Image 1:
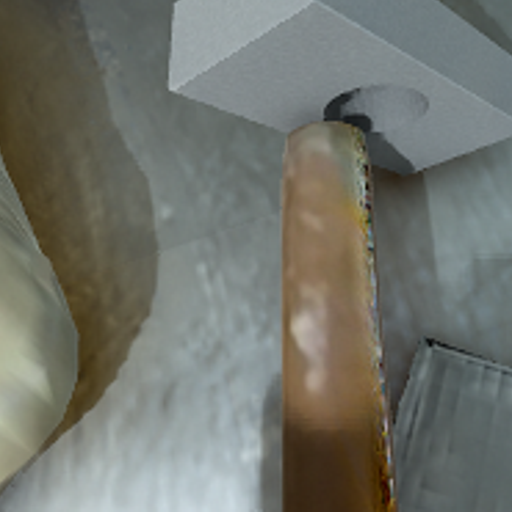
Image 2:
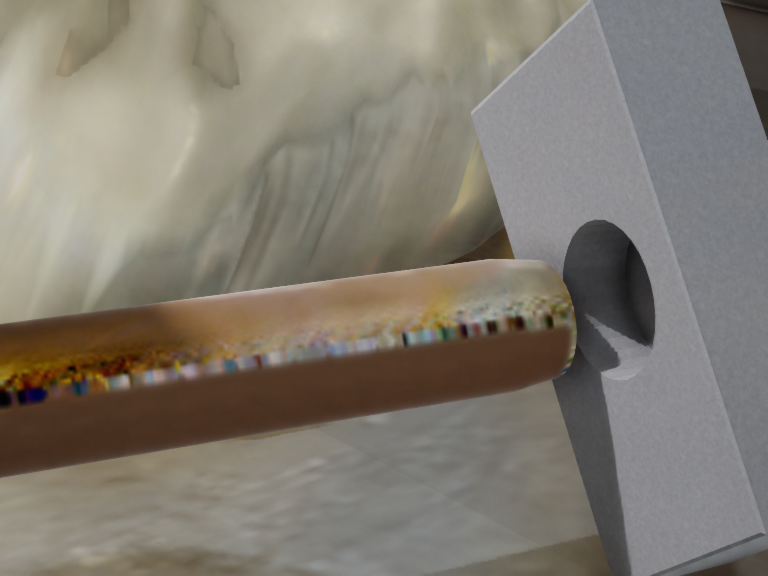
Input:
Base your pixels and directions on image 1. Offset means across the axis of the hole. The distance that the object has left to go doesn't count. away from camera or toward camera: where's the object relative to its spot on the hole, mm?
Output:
away from camera, 10.3 mm
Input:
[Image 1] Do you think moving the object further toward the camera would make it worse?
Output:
No
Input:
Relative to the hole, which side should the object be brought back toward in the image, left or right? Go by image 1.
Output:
Right
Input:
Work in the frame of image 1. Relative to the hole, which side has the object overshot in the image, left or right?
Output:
Left
